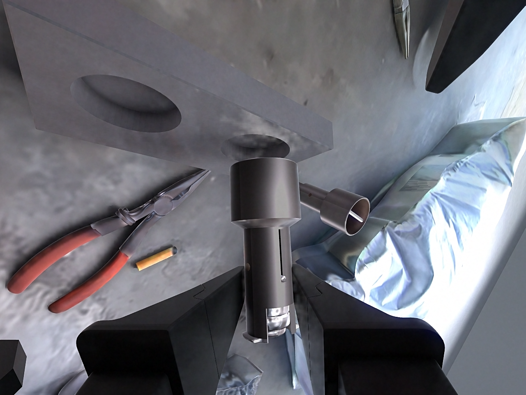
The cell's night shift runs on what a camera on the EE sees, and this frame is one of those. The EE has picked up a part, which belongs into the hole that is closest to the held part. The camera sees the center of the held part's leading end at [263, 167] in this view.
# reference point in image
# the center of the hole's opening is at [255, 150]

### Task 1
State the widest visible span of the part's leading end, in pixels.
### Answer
68 px
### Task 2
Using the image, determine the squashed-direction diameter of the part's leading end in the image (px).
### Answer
19 px
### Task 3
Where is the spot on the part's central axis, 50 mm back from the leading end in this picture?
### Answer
[267, 256]
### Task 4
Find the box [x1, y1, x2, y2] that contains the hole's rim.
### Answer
[220, 134, 289, 163]
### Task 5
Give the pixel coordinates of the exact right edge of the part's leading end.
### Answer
[297, 166]
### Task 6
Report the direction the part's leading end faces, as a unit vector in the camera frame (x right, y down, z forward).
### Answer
[-0.05, -0.99, 0.16]
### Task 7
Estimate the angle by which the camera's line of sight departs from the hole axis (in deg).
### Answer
66°
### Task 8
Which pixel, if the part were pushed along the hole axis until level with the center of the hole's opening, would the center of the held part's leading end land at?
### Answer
[263, 150]
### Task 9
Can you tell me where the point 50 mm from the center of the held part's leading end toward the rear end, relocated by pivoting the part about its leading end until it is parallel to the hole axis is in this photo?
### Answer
[262, 257]
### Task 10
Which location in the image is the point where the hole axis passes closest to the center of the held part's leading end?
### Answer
[254, 167]
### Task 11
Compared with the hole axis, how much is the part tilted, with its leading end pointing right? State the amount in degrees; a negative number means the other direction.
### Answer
-4
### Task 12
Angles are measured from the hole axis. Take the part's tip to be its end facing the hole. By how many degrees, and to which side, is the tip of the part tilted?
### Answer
4° to the left
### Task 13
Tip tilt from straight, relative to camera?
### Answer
4° toward the camera.
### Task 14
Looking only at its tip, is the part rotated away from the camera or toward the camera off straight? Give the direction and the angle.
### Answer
Toward the camera, 4°
